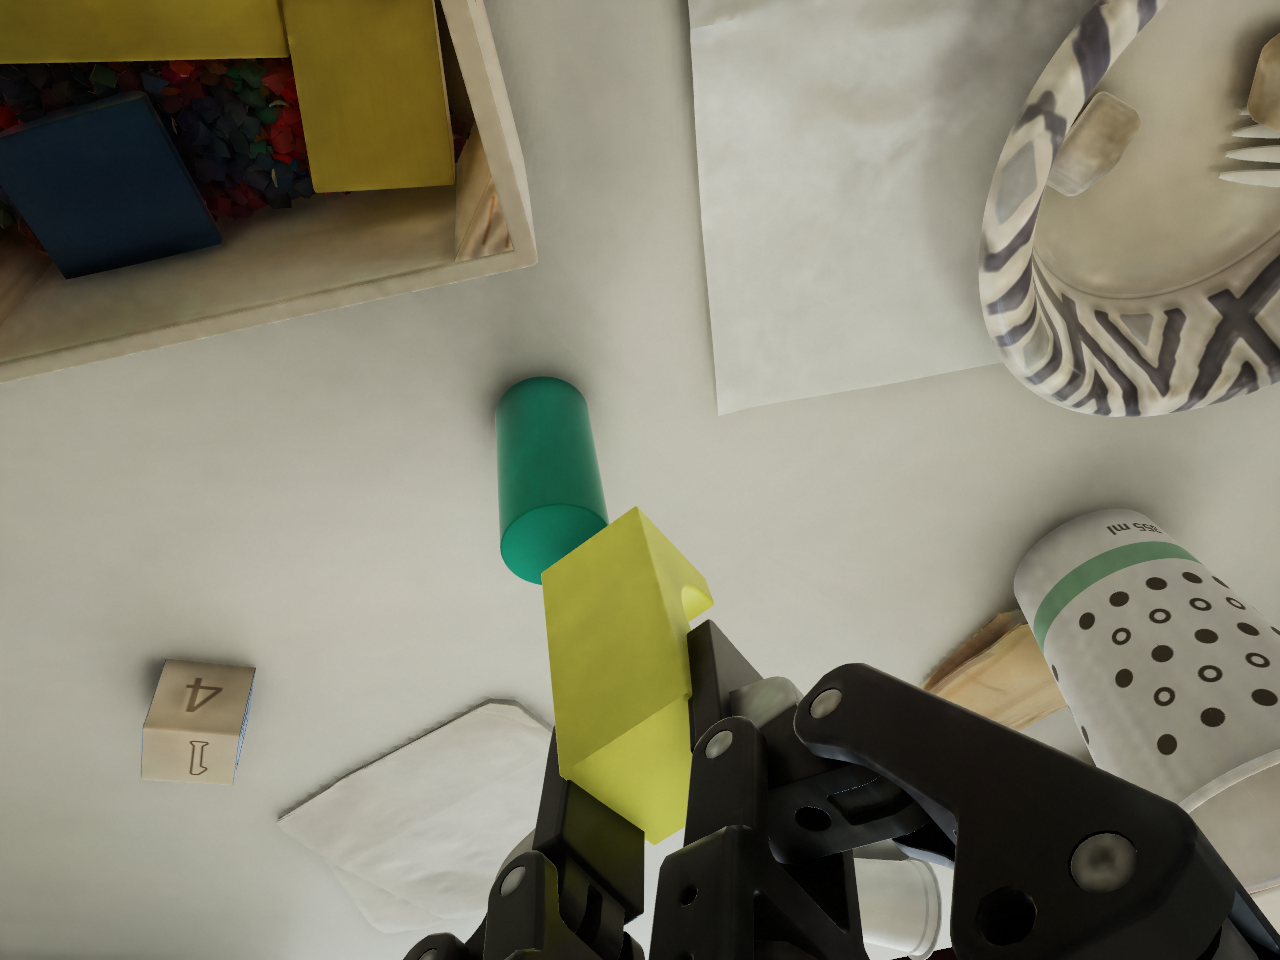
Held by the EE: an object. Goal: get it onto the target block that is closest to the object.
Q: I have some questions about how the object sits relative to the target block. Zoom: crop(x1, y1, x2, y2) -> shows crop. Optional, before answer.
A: crop(270, 330, 900, 960)
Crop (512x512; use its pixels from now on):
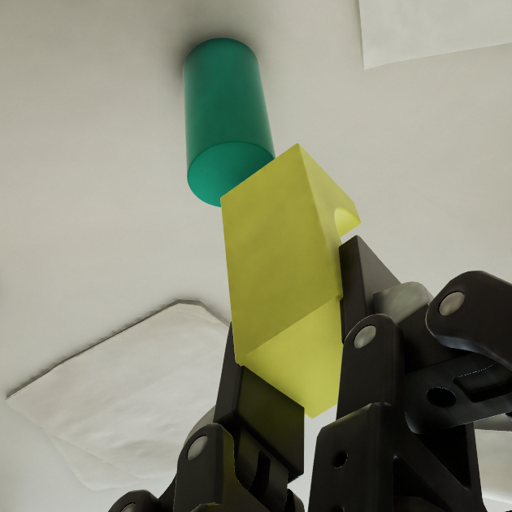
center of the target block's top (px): (233, 176)
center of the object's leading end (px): (288, 200)
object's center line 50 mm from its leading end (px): (316, 326)
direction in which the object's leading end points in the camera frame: [-0.15, -0.51, 0.85]
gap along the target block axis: 16.4 mm
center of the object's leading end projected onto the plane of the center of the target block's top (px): (281, 163)
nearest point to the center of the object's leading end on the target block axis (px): (237, 213)
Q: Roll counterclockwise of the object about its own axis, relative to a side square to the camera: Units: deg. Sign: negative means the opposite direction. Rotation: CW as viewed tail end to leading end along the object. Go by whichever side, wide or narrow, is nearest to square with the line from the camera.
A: 27
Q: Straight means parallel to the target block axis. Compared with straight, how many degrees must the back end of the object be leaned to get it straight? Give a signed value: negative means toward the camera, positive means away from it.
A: +7°
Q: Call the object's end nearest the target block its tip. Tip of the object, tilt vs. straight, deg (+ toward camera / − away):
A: -7°
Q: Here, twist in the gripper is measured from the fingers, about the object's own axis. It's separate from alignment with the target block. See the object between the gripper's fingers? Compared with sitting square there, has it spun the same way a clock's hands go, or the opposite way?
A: It has spun the same way as a clock's hands, by 2°.
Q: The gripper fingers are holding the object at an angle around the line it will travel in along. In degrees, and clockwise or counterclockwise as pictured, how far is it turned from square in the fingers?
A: 2 degrees, clockwise
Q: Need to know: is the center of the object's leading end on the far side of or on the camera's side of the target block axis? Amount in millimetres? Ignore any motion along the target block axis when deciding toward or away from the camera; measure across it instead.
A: camera's side, 2.1 mm
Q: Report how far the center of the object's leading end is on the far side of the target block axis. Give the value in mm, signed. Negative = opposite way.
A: -2.1
